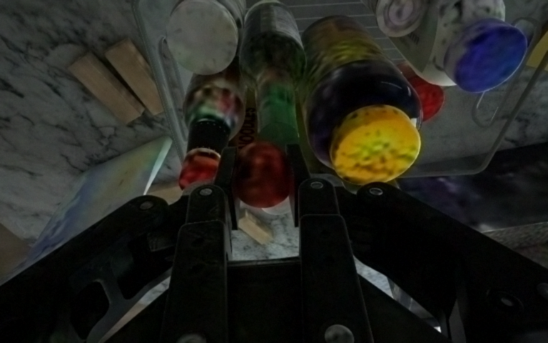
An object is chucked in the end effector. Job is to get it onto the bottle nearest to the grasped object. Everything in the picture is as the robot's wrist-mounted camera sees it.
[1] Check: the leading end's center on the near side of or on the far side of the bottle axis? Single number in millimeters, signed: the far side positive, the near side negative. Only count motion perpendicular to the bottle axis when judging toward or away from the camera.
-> 1.3

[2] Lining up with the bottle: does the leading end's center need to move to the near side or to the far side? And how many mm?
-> near side, 1.3 mm

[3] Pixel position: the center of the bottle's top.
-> [278, 139]

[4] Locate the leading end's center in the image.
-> [261, 163]

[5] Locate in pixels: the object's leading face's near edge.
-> [260, 140]

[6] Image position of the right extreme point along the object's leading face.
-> [287, 161]

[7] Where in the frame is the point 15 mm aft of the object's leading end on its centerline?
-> [262, 183]

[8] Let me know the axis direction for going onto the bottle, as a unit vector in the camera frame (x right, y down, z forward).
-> [-0.04, -0.67, 0.74]

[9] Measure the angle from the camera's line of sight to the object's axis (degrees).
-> 36 degrees

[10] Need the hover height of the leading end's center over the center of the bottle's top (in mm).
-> 16.3 mm

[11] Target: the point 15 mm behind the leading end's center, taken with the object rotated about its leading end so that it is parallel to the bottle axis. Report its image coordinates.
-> [262, 185]

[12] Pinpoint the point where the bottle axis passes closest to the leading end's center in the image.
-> [280, 160]

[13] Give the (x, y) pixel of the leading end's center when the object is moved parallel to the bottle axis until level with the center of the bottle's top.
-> [261, 142]
